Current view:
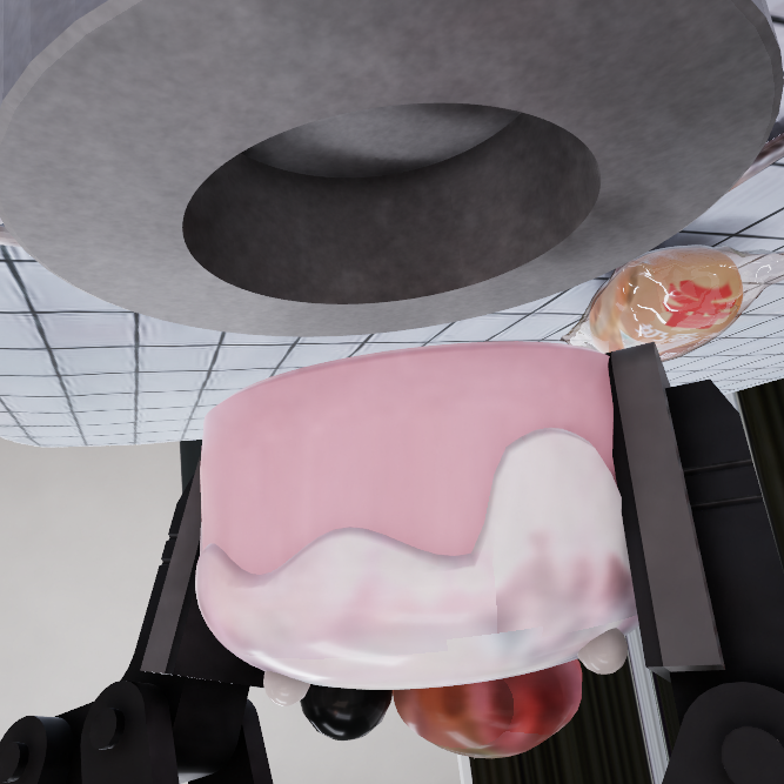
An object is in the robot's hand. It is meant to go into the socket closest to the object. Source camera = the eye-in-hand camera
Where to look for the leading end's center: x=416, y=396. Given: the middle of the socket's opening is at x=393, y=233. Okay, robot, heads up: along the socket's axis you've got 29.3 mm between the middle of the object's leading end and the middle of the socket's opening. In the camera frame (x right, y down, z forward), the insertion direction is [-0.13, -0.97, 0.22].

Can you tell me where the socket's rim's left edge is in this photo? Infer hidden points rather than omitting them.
x=196, y=261
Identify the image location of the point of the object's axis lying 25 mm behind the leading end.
x=436, y=561
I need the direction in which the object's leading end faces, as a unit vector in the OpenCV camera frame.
[-0.11, -0.97, 0.22]
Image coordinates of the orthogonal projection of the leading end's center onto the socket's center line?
x=416, y=400
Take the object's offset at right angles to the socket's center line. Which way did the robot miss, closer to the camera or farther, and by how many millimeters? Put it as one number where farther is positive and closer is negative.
-3.4 mm
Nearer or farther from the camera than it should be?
nearer
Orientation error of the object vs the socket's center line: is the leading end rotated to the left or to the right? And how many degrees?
Right, 1 deg
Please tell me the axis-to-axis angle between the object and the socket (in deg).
1 deg
